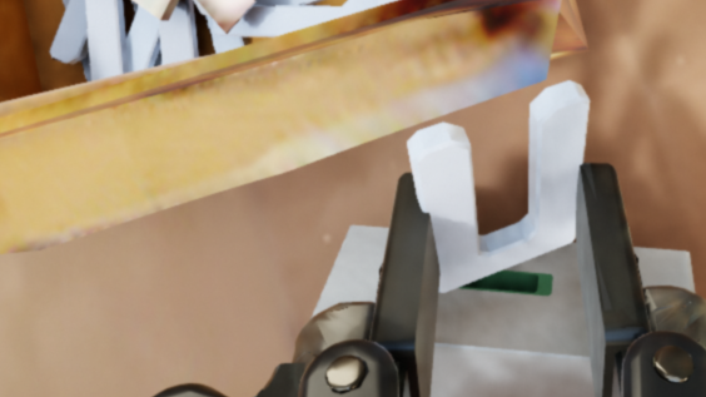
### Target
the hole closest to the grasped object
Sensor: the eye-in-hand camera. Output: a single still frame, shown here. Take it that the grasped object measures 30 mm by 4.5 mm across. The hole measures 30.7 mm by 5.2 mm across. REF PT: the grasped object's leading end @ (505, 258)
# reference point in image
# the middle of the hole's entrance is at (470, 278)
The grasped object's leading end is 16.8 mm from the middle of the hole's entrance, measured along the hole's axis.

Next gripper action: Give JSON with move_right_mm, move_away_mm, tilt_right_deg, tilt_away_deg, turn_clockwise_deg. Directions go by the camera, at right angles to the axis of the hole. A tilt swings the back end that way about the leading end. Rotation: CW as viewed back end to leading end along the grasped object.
{"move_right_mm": -7.6, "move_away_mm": 10.9, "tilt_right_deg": 1, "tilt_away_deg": 19, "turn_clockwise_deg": 28}
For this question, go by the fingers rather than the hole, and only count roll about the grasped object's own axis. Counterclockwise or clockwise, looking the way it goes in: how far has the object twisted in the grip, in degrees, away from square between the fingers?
counterclockwise, 20.6 degrees
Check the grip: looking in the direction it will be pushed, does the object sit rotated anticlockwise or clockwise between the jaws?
It sits rotated anticlockwise between the jaws.
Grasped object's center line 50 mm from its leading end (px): (500, 113)
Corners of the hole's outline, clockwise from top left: (407, 264), (538, 274), (537, 293), (401, 281)
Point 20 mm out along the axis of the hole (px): (467, 210)
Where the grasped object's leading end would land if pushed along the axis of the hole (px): (506, 316)
